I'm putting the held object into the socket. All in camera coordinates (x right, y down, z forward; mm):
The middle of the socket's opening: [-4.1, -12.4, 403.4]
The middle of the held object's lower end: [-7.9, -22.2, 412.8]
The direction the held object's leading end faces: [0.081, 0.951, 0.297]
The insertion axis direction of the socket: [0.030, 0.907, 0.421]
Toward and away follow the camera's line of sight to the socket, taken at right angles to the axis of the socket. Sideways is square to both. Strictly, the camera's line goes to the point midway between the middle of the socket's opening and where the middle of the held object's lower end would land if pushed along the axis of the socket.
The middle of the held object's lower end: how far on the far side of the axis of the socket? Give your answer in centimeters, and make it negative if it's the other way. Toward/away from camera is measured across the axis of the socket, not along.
+1.27

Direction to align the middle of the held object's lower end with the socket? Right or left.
right

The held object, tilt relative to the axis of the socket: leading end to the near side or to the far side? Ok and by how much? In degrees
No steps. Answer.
7.6 deg to the near side

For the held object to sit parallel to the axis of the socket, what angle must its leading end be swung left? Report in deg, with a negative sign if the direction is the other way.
+2.7
